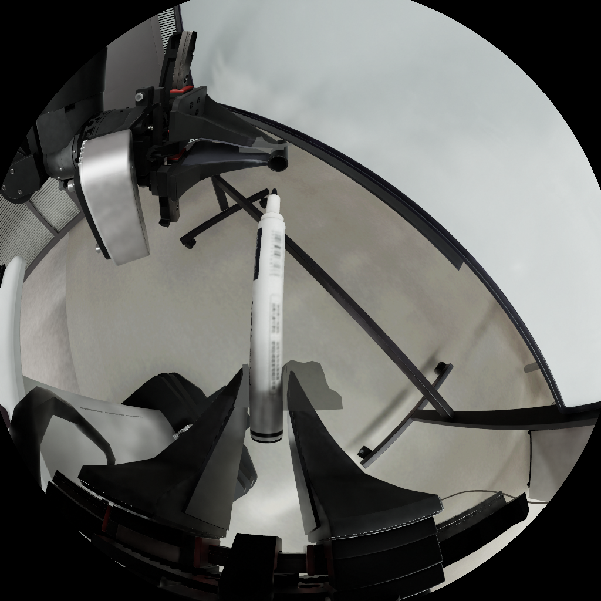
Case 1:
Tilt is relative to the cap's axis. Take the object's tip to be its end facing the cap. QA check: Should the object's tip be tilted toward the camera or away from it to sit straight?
The tip should be tilted 14.6° away from the camera.

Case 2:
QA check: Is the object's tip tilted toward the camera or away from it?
The tip is tilted 14.6° toward the camera.

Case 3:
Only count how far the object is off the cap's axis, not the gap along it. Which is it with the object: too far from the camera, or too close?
Too far from the camera, 1.6 mm.

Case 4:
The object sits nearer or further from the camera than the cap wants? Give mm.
Further, 1.6 mm.

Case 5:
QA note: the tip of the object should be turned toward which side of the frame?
Right

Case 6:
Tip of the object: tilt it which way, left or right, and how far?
2.0° to the right
